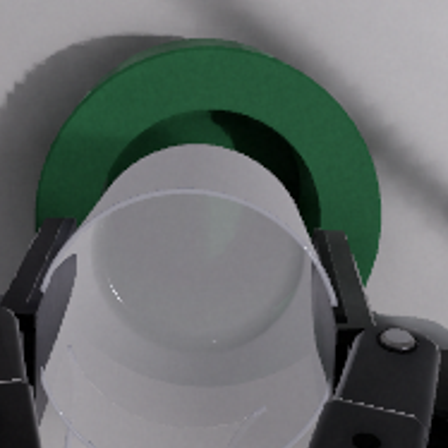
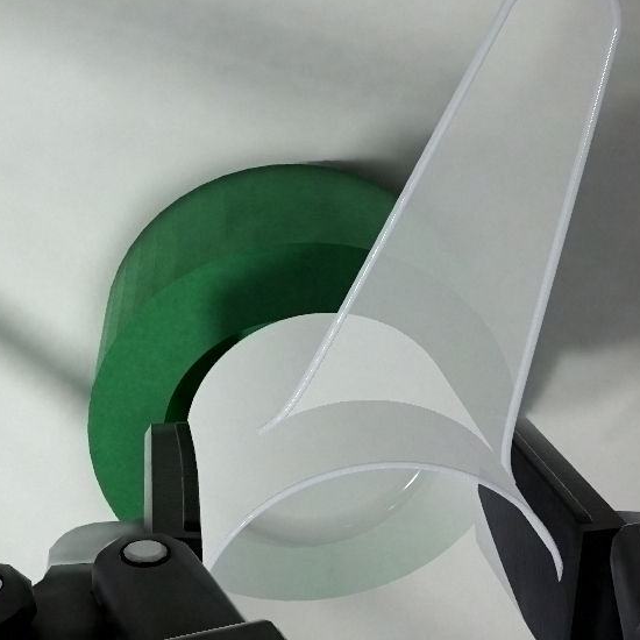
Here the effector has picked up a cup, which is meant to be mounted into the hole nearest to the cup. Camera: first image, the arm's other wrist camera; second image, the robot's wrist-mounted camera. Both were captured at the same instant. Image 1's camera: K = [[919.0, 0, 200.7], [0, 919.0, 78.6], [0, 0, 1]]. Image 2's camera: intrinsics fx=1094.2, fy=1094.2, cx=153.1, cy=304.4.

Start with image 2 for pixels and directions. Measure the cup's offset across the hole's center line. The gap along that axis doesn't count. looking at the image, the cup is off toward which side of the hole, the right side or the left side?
the right side
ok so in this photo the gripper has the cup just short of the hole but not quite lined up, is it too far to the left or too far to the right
too far to the right
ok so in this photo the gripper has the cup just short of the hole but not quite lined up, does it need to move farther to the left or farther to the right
farther to the left
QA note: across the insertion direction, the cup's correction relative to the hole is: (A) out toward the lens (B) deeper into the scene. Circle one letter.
B
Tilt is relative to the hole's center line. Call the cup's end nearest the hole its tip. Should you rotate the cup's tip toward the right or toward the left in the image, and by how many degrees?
Toward the right, 4°
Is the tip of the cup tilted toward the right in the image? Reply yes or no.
no
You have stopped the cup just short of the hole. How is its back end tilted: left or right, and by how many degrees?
Right, 4°
